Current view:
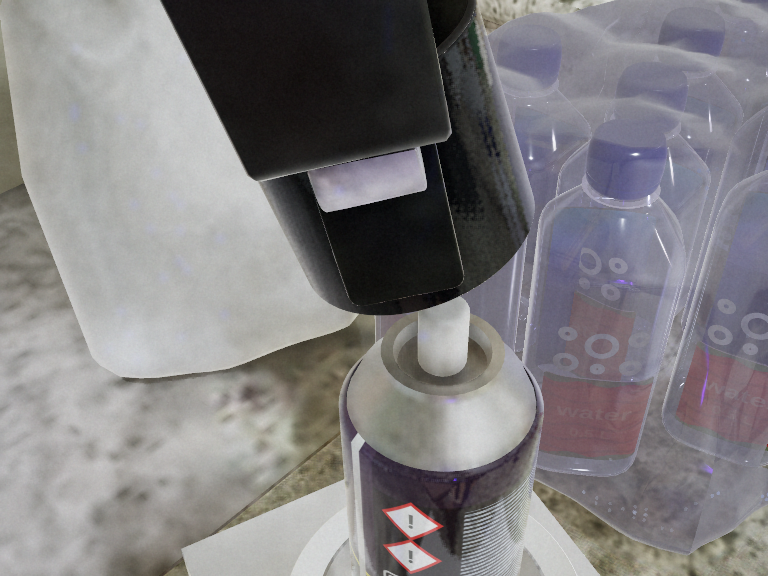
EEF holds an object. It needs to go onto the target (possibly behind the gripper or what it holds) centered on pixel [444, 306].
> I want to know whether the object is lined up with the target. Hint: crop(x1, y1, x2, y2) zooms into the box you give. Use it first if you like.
crop(200, 130, 530, 460)
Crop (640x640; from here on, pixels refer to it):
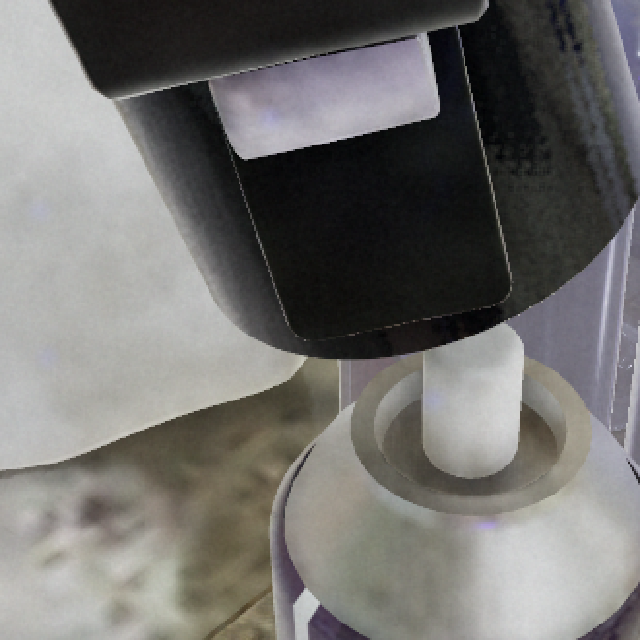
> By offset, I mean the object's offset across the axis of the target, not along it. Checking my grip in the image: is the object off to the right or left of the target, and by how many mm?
Left, 7 mm
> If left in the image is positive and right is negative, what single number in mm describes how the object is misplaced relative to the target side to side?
+7 mm
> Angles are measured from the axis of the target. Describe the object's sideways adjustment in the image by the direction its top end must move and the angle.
Right, 18°
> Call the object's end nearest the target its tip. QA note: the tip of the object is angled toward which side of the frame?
Right
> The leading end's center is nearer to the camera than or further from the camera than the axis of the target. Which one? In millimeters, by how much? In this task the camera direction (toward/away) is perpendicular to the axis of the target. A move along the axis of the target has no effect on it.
2 mm further
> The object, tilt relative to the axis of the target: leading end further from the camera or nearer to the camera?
further
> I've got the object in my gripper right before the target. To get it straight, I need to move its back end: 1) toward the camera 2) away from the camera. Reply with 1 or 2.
2
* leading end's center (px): (419, 193)
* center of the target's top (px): (473, 341)
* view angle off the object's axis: 54°
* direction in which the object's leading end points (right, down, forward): [0.32, 0.71, 0.63]
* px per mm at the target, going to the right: 8.4
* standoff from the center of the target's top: 20 mm
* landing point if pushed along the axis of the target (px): (418, 328)
